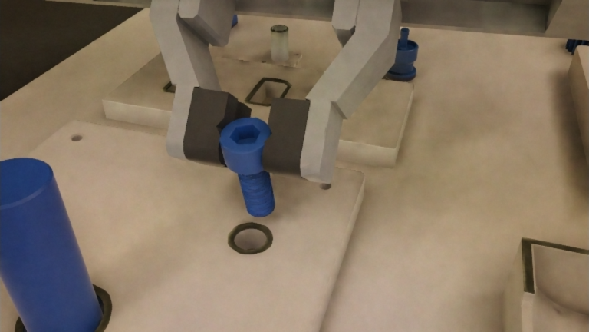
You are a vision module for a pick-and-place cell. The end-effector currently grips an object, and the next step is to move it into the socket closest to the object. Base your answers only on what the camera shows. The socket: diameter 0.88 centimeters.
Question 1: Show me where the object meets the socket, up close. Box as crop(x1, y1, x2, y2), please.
crop(160, 100, 340, 280)
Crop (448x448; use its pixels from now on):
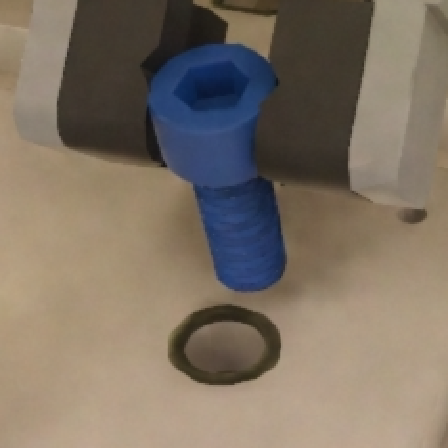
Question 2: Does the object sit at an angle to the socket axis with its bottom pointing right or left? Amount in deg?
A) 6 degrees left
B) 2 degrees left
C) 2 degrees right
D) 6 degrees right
D
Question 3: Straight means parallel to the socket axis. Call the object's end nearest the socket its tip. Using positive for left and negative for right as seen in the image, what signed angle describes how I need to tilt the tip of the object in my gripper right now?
6°
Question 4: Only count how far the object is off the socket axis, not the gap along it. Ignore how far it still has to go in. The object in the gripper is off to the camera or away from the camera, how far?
Away from the camera, 8.0 mm.
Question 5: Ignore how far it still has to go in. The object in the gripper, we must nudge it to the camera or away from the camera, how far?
To the camera, 8.0 mm.
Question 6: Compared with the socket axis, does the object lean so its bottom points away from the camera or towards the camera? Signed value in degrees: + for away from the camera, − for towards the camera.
10
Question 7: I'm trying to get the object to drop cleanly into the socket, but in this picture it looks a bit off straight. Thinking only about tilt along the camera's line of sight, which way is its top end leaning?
Toward the camera
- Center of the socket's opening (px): (224, 344)
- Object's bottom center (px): (251, 266)
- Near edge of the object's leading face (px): (254, 295)
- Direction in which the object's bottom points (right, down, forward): [0.09, 0.68, 0.72]
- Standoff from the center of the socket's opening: 4.0 mm
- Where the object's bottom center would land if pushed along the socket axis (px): (253, 293)
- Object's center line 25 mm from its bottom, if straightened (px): (241, 80)
